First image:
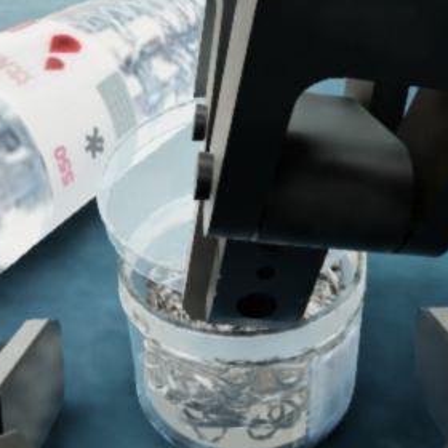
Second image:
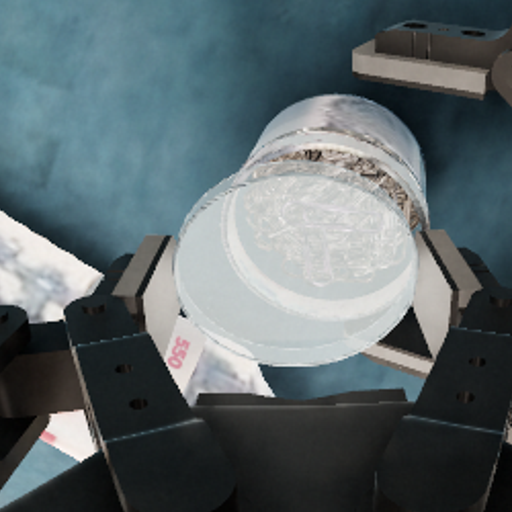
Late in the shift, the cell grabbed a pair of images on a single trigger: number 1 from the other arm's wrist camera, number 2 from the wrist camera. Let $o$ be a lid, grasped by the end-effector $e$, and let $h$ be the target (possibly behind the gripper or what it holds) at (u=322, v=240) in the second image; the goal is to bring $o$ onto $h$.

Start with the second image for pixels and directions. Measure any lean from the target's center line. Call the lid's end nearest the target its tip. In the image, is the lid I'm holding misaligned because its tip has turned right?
No
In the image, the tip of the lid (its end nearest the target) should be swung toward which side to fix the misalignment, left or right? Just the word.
right
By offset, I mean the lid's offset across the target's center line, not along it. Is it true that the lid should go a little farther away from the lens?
No
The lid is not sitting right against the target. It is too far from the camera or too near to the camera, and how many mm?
Too far from the camera, by 2 mm.
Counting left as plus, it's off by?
5 mm
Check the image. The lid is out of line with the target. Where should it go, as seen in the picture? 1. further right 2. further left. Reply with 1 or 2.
1
